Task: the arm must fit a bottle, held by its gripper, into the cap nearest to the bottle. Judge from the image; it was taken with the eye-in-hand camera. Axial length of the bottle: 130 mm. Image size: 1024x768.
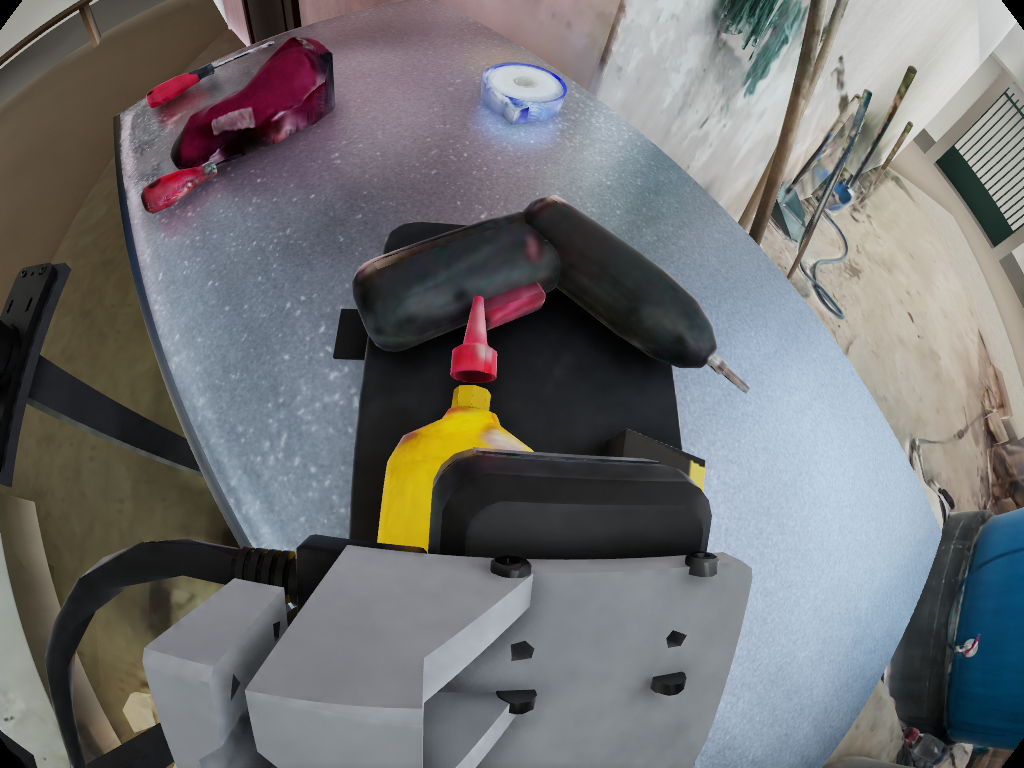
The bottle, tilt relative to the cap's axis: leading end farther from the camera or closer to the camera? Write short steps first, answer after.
If it were straight, the bottle would be seen about 75° from end-on
It's seen about 68° from end-on
Its tail end leans 75 - 68 = 7° closer to the camera, so its leading end points farther from the camera
=> farther
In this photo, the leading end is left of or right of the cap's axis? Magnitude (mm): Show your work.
Leading end at (472, 392), cap at (473, 376)
Gap along the axis ≈ 8.5 mm
Pushed straight in, it lands at (474, 372)
Its miss has a component of 0.4 px right
Scale that way ≈ 2.35 px/mm
Offset = 0.4 / 2.35 = 0.2 mm
=> right, 0.2 mm
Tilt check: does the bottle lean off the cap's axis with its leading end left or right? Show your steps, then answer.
Leading end at (472, 392)
20 mm back along its center line: (466, 438)
If it were straight, that would be at (468, 439)
The difference has a component of 2.2 px left
At about 2.5 px/mm, that's 2.2 / 2.5 = 0.9 mm
Its tail end leans asin(0.9 / 20) = 3° that way, so its leading end points right
=> right
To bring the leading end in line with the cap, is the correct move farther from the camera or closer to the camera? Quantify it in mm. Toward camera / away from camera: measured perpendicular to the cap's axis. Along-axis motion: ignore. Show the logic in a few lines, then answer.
Leading end at (472, 392), cap at (473, 376)
Gap along the axis ≈ 8.5 mm
Pushed straight in, it lands at (474, 372)
Its miss has a component of 3.9 px closer to the camera
Scale that way ≈ 0.7 px/mm
Offset = 3.9 / 0.7 = 5.6 mm
=> farther, 5.6 mm
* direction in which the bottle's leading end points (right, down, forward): [0.08, -0.91, 0.40]
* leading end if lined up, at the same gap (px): (471, 395)
